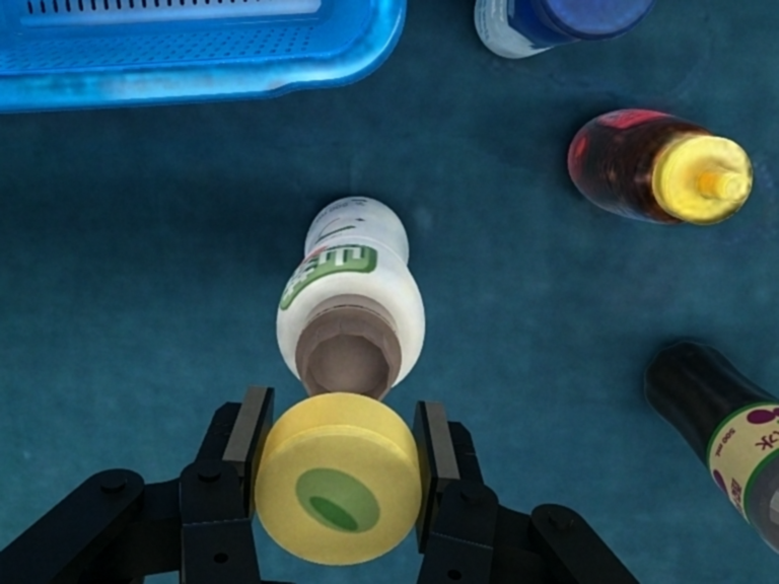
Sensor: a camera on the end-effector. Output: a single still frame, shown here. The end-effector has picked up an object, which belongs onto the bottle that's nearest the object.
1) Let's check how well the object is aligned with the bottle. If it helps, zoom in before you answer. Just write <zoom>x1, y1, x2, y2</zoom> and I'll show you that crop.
<zoom>130, 140, 530, 540</zoom>
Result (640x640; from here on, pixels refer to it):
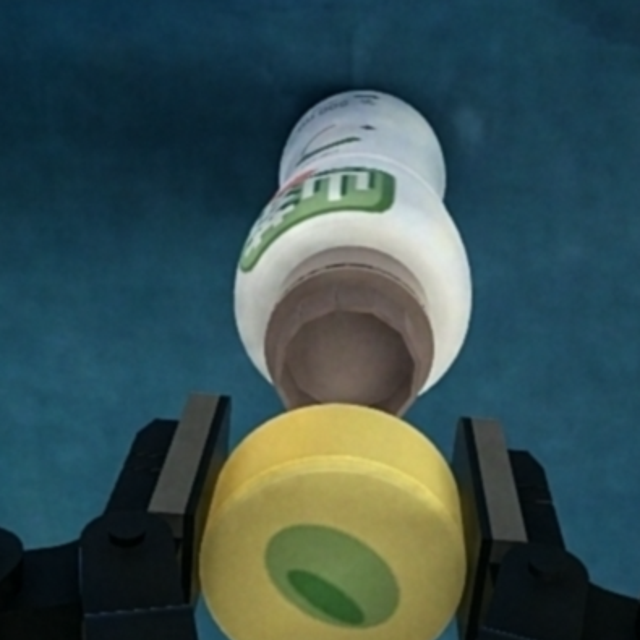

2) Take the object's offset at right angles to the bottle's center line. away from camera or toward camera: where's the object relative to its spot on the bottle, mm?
toward camera, 9 mm

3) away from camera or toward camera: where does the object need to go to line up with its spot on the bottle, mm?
away from camera, 9 mm

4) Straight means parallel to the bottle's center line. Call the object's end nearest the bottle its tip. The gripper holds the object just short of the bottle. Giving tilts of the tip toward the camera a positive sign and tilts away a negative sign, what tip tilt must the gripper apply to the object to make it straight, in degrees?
-4.3°

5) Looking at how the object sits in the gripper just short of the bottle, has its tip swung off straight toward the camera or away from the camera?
Its tip has swung 4.3° toward the camera.
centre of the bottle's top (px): (347, 373)
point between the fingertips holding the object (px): (340, 469)
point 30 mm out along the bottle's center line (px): (342, 430)
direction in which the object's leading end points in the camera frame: [-0.03, -0.36, 0.93]
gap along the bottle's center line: 78 mm
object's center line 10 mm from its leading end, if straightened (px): (334, 541)
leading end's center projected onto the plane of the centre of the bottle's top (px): (350, 336)
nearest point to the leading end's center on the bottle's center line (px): (332, 557)
